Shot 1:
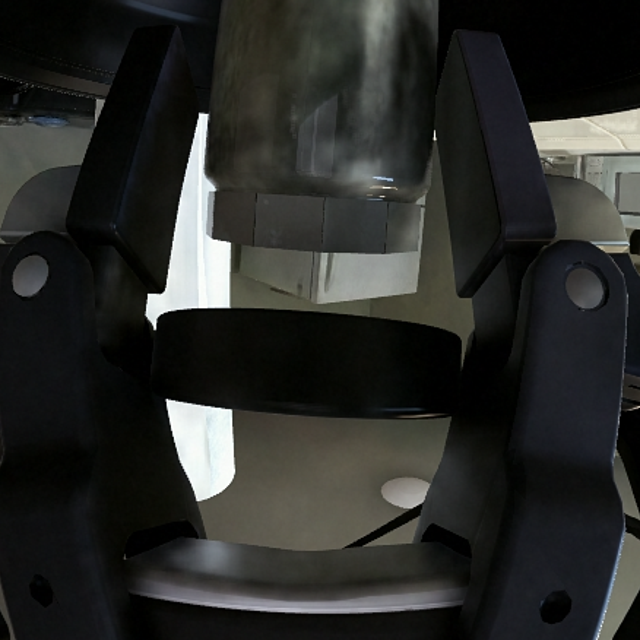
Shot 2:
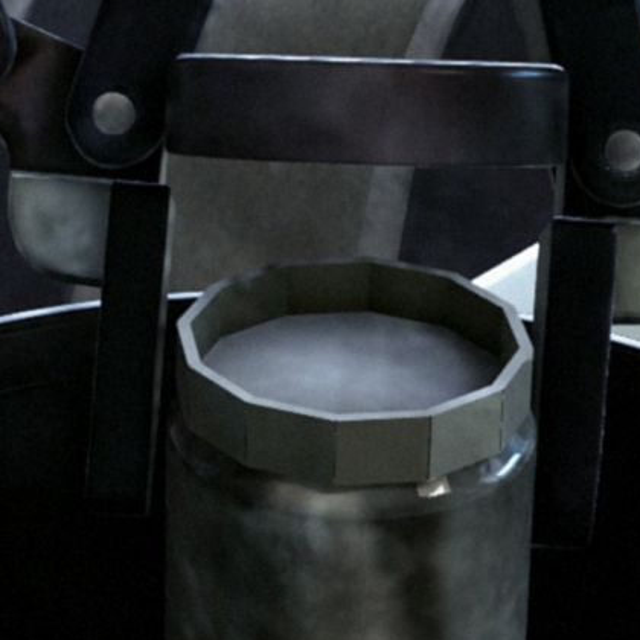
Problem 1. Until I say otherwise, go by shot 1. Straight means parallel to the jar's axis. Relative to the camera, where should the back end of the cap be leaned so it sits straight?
Away from the camera

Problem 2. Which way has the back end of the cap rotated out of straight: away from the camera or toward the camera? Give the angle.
Toward the camera, 23.5°

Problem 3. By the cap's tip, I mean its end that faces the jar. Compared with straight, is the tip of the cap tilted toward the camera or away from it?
The tip is tilted 23.5° away from the camera.

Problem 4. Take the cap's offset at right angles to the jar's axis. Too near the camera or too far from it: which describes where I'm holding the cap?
Too near the camera.
